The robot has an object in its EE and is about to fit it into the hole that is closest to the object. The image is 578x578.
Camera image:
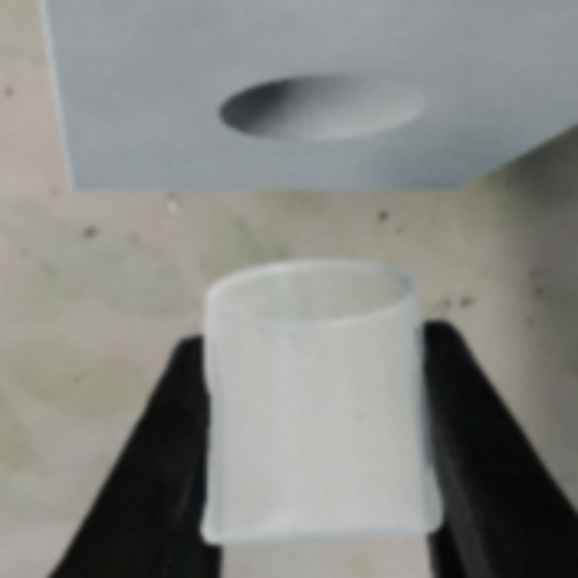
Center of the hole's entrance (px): [323, 111]
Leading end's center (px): [311, 293]
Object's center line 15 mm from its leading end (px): [318, 428]
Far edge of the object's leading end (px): [314, 322]
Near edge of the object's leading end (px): [308, 258]
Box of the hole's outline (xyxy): [219, 74, 427, 140]
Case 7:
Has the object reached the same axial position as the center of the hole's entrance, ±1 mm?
No
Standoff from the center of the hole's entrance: 24.3 mm
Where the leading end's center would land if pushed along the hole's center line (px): [301, 103]
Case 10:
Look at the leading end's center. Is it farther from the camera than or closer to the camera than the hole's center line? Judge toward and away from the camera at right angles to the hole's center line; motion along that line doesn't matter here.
Closer
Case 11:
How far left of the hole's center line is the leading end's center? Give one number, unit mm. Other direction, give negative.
+2.8
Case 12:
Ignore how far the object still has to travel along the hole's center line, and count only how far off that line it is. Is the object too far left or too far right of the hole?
left
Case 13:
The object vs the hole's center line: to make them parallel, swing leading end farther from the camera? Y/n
No
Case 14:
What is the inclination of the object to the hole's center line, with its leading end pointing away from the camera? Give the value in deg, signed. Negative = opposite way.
+12
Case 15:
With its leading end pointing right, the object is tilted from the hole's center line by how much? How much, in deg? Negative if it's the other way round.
0
